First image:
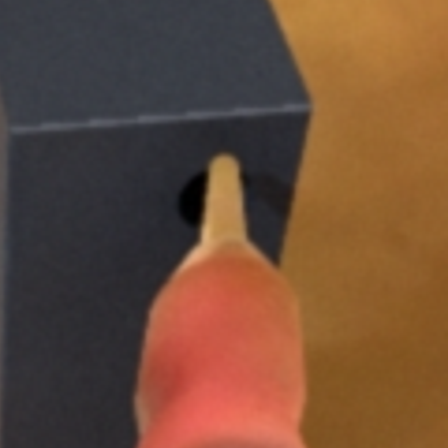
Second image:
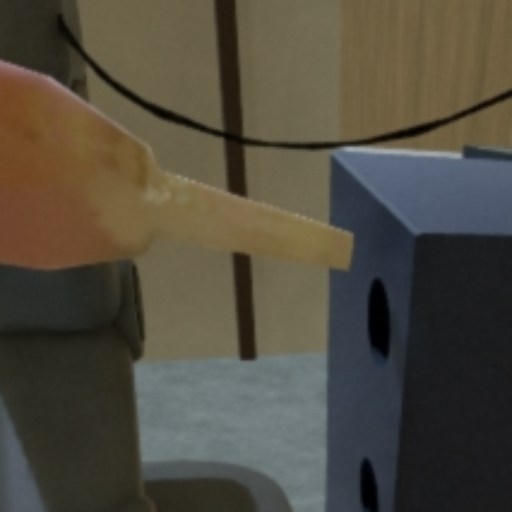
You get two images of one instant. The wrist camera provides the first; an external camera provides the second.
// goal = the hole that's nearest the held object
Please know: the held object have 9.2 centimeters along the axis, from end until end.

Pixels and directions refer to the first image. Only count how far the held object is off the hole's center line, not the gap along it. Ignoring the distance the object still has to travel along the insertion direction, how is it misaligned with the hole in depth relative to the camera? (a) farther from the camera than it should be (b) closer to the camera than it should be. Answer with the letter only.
b
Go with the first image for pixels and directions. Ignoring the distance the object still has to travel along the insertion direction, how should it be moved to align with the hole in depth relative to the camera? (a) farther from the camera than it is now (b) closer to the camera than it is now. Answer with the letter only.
a
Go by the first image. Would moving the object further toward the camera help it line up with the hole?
No
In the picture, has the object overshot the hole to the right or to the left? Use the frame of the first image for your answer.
It has overshot to the right.
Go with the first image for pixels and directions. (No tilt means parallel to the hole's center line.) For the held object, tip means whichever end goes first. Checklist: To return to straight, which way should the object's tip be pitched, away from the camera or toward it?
The tip should be pitched 12° toward the camera.
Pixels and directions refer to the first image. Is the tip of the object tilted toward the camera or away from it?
away
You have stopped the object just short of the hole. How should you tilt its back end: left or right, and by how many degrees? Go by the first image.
Right, 10°
